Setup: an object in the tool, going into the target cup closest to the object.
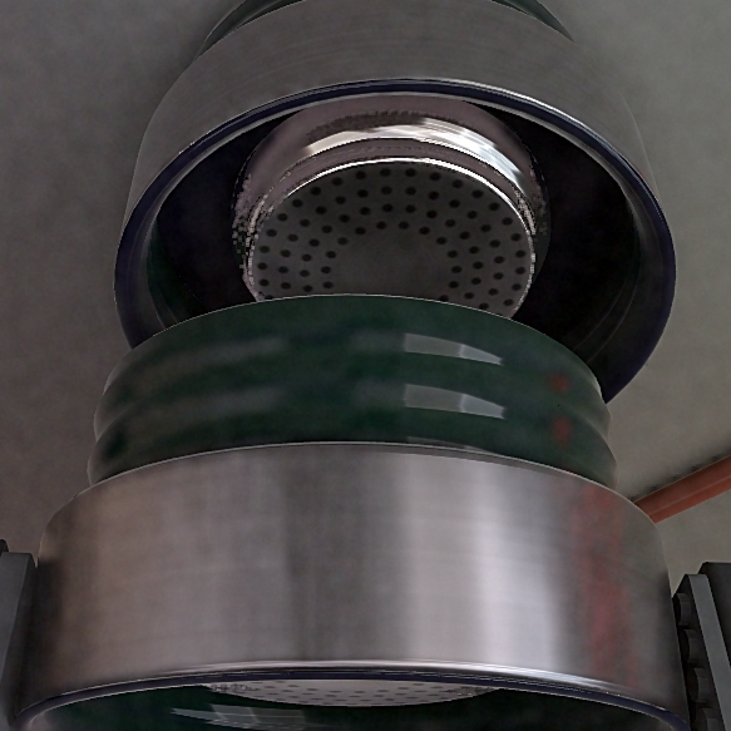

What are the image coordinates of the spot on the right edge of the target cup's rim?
x=660, y=307
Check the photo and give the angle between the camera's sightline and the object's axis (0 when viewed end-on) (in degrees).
66 degrees
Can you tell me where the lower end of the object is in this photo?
x=351, y=415
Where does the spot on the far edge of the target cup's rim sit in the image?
x=393, y=470
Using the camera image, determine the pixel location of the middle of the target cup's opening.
x=392, y=312
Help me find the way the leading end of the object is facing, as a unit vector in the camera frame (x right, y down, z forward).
[0.01, -0.84, 0.54]
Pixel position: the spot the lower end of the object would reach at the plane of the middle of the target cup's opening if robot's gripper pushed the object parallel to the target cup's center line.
x=351, y=356
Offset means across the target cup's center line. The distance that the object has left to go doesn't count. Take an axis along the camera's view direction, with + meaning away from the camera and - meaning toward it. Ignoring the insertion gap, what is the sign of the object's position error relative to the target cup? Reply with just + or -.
+
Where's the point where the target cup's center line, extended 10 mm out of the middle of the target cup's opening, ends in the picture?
x=395, y=374
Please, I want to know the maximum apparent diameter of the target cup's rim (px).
531 px
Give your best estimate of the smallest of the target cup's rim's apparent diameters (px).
372 px
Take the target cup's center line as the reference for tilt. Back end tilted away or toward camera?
away
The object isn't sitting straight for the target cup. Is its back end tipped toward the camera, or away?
Away
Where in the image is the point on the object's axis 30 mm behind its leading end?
x=350, y=674
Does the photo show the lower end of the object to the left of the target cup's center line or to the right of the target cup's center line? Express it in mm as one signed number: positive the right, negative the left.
-5.3
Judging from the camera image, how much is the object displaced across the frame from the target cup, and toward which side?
5.3 mm toward the left
